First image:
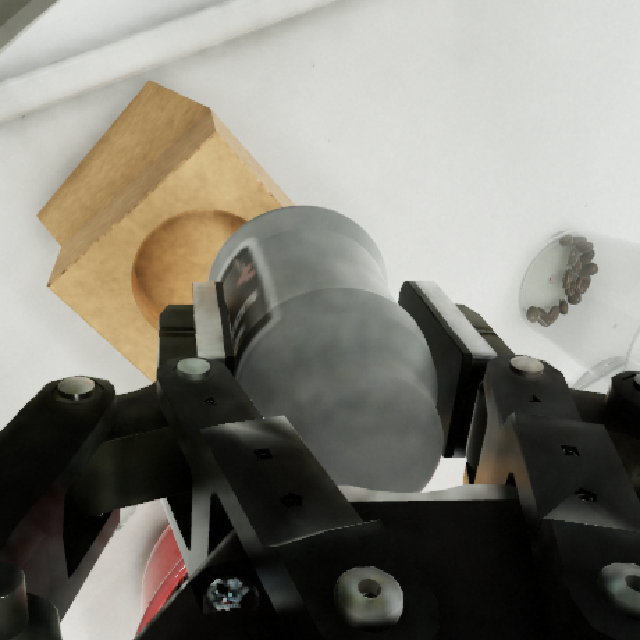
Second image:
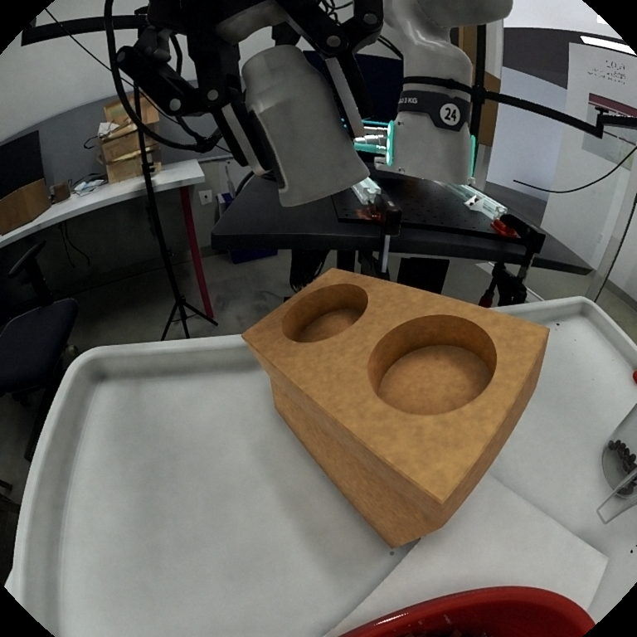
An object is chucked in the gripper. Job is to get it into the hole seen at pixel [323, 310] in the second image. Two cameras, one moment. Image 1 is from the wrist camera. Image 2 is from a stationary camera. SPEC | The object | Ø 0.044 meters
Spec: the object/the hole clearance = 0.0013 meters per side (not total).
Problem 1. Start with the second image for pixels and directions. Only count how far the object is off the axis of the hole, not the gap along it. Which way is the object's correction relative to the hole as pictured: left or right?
Left
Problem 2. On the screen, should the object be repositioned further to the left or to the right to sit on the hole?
It should be repositioned further to the left.
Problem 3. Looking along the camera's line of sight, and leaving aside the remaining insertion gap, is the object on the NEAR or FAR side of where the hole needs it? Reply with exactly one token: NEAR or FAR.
FAR
